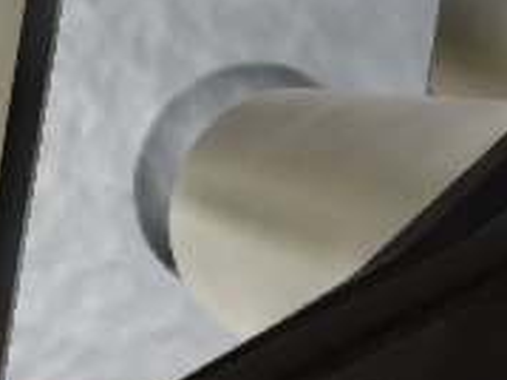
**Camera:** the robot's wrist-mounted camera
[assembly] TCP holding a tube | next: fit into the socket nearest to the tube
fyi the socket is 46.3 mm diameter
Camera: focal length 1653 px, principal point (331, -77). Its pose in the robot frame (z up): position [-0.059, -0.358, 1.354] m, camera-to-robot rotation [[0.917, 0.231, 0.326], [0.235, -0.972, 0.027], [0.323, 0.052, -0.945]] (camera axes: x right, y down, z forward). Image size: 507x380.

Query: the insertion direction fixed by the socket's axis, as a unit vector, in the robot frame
[0.00, 0.00, -1.00]

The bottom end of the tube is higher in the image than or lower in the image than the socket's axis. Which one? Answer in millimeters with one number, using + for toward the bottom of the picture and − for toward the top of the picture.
1

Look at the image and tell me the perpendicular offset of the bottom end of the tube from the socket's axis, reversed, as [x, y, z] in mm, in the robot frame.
[0.1, 0.7, 0.0]

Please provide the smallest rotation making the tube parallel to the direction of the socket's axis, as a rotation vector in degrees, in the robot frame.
[7, 3, 0]

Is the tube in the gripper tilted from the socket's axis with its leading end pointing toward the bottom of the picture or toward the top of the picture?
down

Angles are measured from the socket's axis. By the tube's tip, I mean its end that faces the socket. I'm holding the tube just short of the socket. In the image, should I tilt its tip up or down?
Up

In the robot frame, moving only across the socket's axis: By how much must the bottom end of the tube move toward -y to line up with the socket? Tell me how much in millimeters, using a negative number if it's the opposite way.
-1

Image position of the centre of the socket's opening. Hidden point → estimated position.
(250, 179)

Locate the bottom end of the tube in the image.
(294, 216)

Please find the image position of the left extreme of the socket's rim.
(132, 188)

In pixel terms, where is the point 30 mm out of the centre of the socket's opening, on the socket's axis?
(296, 213)

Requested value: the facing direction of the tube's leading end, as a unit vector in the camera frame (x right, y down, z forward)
[-0.31, 0.08, 0.95]

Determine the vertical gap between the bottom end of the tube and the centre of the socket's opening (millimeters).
29

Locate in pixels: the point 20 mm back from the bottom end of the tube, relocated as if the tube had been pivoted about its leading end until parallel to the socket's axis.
(330, 242)

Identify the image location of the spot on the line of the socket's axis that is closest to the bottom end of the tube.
(295, 212)
